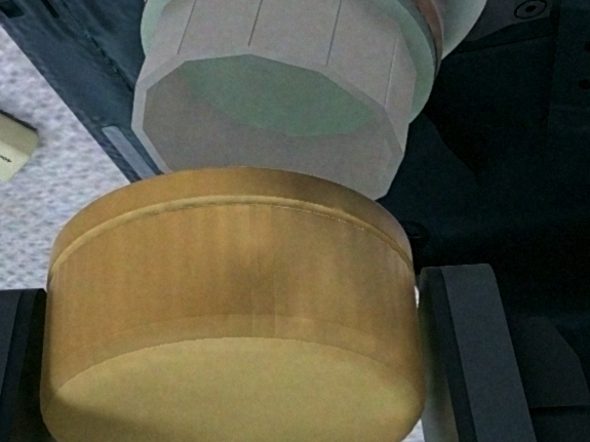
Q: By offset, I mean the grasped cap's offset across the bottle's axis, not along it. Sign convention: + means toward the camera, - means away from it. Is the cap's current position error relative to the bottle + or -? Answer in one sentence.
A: The error is +.
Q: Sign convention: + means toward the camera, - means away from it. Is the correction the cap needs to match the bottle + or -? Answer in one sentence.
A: The correction is -.
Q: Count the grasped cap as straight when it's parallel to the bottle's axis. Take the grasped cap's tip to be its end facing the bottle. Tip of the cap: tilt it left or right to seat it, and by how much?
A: Right by 13.5°
